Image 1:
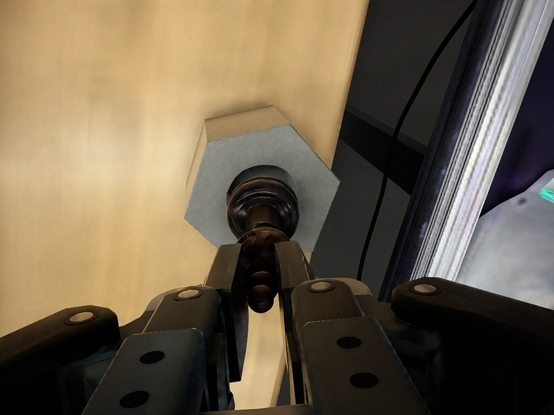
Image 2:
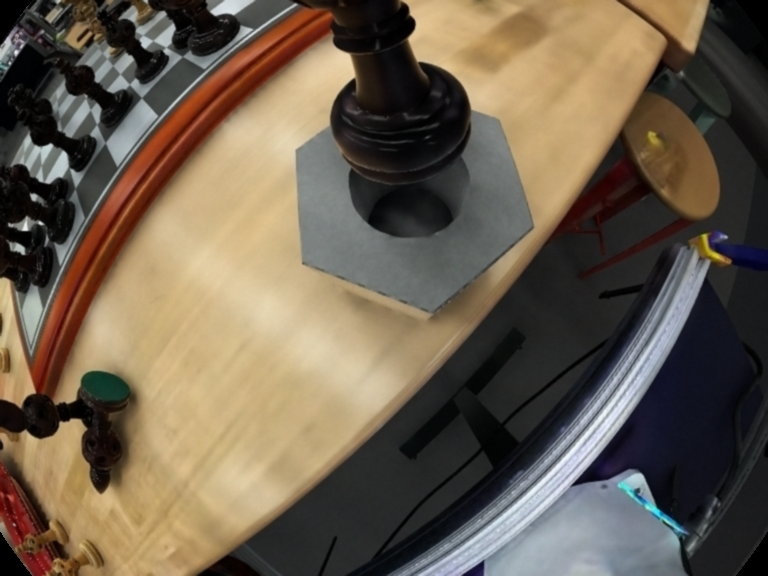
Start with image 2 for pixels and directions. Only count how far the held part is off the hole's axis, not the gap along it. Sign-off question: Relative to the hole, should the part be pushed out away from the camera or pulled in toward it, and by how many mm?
In toward the camera, 3.2 mm
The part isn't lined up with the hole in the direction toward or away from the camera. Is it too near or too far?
Too far
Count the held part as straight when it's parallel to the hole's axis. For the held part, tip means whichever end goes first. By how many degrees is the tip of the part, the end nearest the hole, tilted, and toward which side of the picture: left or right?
7° to the right
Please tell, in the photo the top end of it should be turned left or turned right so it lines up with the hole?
right
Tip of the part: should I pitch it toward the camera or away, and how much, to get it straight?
Away, 3°
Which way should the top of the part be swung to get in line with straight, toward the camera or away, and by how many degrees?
Toward the camera, 3°
